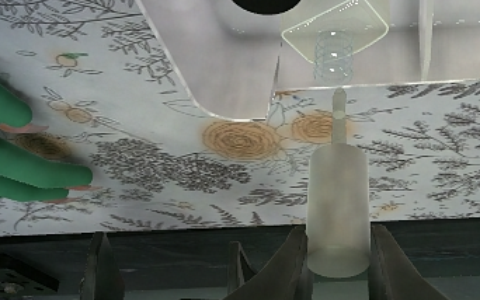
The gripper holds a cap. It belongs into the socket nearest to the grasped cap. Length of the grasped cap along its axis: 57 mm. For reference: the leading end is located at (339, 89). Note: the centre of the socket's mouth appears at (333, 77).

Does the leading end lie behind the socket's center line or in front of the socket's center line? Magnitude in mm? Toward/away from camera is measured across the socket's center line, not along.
2.0 mm behind
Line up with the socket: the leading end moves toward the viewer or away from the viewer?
toward
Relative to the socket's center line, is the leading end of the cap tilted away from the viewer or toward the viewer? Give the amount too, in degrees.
9.4 degrees away
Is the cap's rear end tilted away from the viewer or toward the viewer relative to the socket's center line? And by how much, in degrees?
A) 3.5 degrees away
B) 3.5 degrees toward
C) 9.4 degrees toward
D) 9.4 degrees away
C
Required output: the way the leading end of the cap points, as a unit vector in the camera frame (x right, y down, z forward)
[0.01, -0.79, 0.61]
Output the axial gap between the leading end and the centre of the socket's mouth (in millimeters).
2.9
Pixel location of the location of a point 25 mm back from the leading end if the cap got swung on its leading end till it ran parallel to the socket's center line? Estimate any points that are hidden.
(337, 164)
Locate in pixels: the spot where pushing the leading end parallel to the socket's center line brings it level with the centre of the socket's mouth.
(339, 81)
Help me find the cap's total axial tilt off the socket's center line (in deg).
9.4
